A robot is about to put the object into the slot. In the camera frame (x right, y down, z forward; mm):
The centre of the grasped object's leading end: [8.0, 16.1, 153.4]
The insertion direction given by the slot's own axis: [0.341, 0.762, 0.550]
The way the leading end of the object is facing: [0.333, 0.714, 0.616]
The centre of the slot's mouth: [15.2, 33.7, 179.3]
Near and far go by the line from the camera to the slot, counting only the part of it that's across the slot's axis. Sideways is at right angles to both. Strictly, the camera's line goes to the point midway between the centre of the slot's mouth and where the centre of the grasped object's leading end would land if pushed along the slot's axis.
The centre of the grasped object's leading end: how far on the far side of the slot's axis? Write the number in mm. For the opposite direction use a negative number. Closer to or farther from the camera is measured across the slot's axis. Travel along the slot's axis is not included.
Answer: -11
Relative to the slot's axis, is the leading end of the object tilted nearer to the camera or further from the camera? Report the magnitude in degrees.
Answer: 5 degrees further
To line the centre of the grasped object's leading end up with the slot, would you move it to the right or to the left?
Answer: Left
